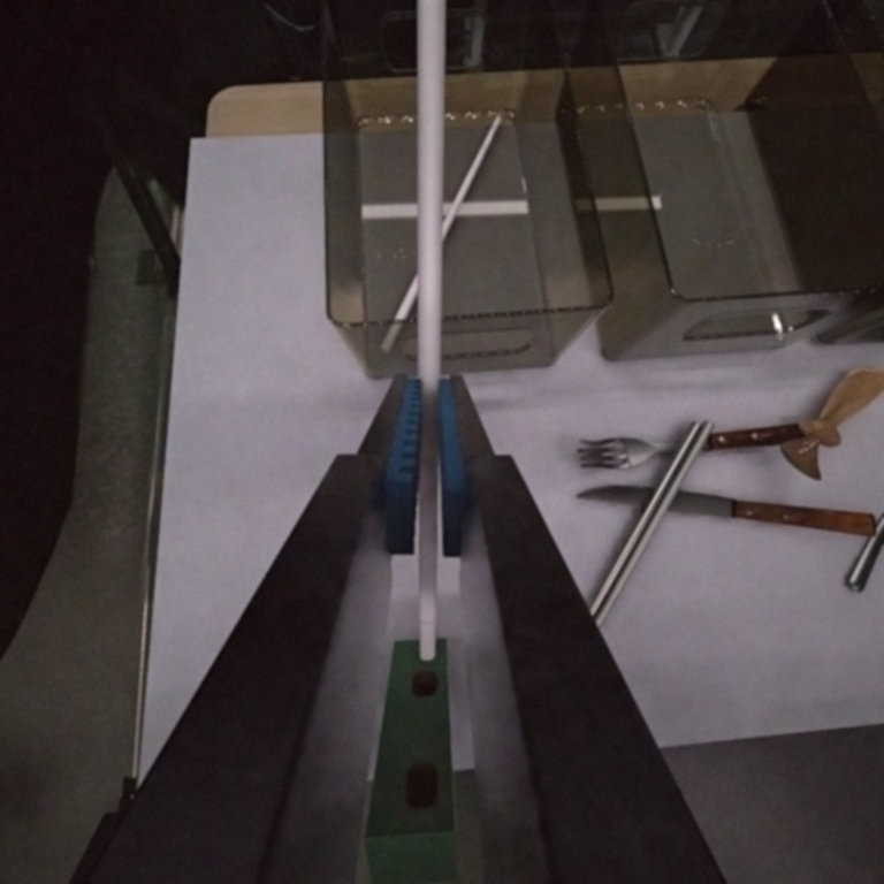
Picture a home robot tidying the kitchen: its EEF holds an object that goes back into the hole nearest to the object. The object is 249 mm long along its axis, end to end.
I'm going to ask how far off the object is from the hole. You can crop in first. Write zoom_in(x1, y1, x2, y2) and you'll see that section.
zoom_in(360, 550, 530, 720)
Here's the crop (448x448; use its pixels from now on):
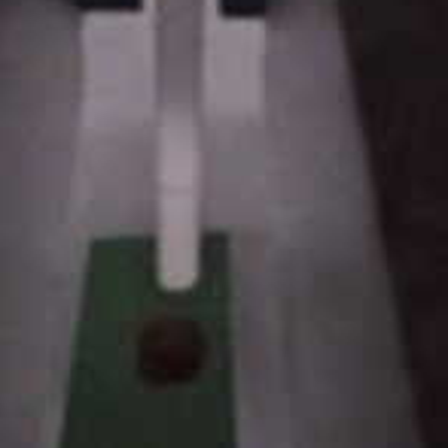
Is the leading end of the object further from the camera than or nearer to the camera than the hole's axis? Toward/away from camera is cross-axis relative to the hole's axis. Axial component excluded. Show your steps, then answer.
Leading end at (177, 270), hole at (171, 350)
Gap along the axis ≈ 20.0 mm
Pushed straight in, it lands at (184, 357)
Its miss has a component of 10.1 px nearer to the camera
Scale that way ≈ 5.56 px/mm
Offset = 10.1 / 5.56 = 1.8 mm
Answer: nearer
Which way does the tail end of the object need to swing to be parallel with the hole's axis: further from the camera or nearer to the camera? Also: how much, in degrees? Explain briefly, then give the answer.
If it were straight, the object would be seen about 41° from end-on
It's seen about 30° from end-on
Its tail end leans 41 - 30 = 11° nearer to the camera, so its leading end points further from the camera
Answer: 11° further
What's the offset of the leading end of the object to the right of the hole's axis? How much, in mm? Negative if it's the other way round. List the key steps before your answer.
Leading end at (177, 270), hole at (171, 350)
Gap along the axis ≈ 20.0 mm
Pushed straight in, it lands at (184, 357)
Its miss has a component of 12.9 px to the right
Scale that way ≈ 5.53 px/mm
Offset = 12.9 / 5.53 = 2.3 mm
Answer: 2.3
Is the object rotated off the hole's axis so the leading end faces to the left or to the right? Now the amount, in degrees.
3° left
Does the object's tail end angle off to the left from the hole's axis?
no
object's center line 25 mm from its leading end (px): (178, 177)
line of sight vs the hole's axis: 37°
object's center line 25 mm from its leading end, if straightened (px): (168, 152)
